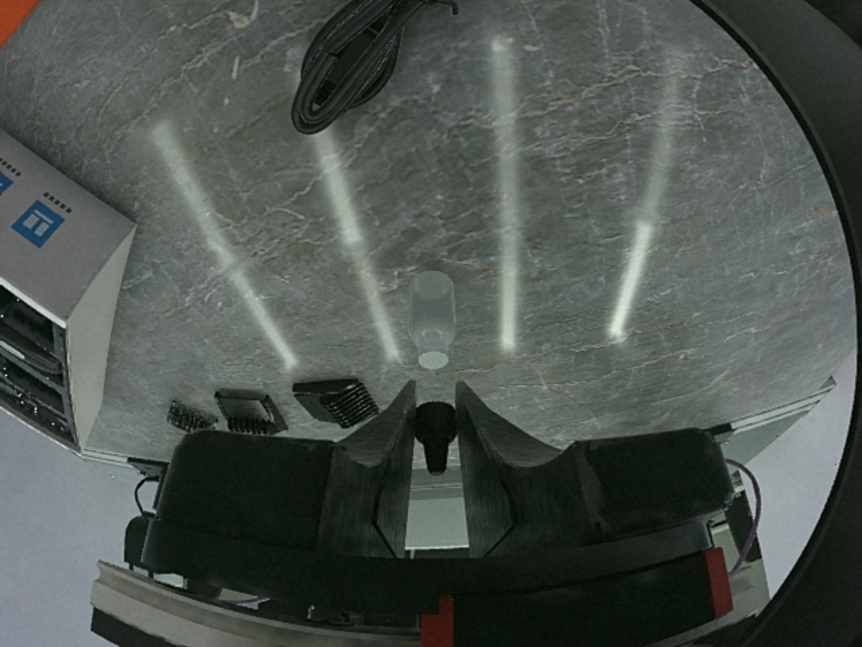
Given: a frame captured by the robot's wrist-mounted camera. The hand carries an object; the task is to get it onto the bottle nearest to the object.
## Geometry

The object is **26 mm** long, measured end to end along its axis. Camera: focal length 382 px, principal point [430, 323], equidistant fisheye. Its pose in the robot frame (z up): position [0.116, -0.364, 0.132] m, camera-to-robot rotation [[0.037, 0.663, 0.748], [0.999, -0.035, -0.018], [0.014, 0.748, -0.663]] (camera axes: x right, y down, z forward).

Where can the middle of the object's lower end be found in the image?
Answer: [435, 410]

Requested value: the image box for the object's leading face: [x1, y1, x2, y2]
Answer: [415, 400, 455, 419]

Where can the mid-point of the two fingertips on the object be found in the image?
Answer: [434, 374]

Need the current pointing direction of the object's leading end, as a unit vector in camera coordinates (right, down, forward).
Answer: [-0.02, -0.75, 0.66]

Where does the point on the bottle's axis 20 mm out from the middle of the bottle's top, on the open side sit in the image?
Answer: [434, 405]

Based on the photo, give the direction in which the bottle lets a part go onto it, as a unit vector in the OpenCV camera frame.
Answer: [-0.01, -0.75, 0.66]

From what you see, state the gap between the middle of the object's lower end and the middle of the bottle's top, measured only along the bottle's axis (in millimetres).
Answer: 18 mm

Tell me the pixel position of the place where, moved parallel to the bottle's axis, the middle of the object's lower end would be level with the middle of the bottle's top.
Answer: [434, 371]

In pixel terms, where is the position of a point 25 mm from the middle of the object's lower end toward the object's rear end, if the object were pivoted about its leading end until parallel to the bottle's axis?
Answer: [436, 472]

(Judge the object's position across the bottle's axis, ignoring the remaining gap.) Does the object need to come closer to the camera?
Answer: Yes.

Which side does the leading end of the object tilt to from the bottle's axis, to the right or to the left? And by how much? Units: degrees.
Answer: Left, 0.1 degrees

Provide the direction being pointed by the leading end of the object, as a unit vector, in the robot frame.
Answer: [0.00, 0.00, -1.00]

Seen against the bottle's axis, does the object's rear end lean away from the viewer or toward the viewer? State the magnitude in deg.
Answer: Away, 0.1 degrees

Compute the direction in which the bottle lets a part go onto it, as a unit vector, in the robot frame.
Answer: [0.00, 0.00, -1.00]

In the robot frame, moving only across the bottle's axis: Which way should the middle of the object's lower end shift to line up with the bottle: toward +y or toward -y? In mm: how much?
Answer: 0 mm

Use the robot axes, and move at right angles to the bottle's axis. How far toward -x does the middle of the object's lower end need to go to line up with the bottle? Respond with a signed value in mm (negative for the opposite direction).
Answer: 7
